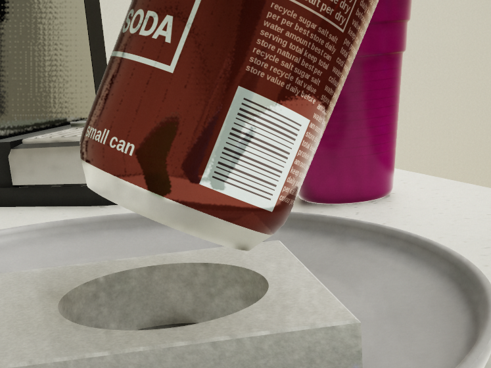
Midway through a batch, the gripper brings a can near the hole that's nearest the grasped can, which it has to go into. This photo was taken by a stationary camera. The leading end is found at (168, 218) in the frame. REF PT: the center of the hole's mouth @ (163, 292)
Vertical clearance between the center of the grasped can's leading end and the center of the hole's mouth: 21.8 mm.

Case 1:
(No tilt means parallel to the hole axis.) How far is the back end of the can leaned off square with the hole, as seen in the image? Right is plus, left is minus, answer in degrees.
27.5°

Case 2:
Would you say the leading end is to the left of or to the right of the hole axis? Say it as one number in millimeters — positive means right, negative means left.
3.5

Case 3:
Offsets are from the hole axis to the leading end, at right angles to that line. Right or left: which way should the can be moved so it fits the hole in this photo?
left

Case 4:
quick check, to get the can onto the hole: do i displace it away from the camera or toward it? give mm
away from the camera, 7.3 mm

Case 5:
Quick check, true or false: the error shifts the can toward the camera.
True

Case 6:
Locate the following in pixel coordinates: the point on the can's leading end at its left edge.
(84, 184)

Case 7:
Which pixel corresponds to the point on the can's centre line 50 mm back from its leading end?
(243, 31)

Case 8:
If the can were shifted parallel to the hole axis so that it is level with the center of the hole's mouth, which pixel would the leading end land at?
(177, 298)

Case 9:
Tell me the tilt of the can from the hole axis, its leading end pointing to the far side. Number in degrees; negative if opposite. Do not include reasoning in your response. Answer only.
-6.0

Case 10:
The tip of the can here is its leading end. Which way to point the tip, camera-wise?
Away from the camera.
